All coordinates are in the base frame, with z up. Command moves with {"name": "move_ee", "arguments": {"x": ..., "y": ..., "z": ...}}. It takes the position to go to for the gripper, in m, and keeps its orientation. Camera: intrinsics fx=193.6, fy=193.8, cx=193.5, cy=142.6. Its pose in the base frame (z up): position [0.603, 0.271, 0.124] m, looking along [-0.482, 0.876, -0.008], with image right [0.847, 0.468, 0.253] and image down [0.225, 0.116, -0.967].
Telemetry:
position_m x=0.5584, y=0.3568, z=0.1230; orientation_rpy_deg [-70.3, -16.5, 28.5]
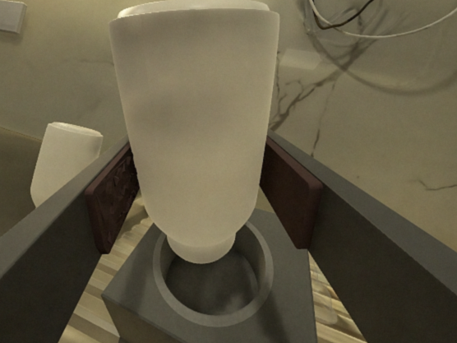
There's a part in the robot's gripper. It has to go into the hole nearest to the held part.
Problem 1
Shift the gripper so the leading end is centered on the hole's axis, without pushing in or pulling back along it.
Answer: {"name": "move_ee", "arguments": {"x": 0.5668, "y": 0.3540, "z": 0.1213}}
